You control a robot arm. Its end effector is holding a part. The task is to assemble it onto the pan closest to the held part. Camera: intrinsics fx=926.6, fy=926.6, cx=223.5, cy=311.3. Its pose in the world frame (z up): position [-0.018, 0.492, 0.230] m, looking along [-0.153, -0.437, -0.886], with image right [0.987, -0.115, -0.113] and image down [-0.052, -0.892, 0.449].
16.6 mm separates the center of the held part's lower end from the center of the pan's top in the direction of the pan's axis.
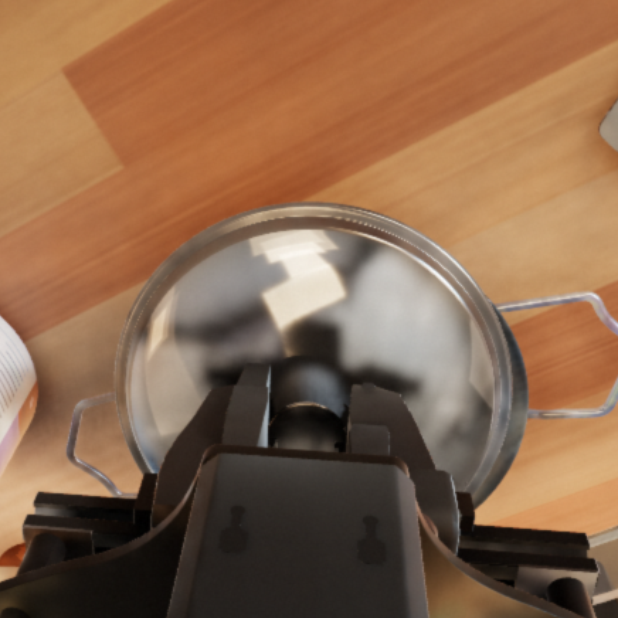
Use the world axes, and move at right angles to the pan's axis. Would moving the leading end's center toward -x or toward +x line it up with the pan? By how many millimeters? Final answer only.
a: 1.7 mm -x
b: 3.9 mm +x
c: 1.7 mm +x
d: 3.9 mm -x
b
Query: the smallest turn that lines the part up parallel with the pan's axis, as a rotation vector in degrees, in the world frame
[7, -1, 0]
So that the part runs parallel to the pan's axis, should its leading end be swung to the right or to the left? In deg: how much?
0 deg
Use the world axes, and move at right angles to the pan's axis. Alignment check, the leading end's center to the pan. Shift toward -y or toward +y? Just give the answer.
-y
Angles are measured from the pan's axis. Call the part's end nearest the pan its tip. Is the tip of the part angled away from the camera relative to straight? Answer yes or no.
yes
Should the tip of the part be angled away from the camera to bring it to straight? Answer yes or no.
no
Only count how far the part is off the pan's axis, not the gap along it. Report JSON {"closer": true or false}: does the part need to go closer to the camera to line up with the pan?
{"closer": false}
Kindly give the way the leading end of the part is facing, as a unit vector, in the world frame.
[-0.02, -0.13, -0.99]
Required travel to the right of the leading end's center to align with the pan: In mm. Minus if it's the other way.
5.5
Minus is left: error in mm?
-5.5 mm
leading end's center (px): [308, 393]
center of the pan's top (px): [331, 411]
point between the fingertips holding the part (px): [307, 417]
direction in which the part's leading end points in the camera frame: [0.11, -0.33, 0.94]
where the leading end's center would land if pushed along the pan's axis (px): [310, 357]
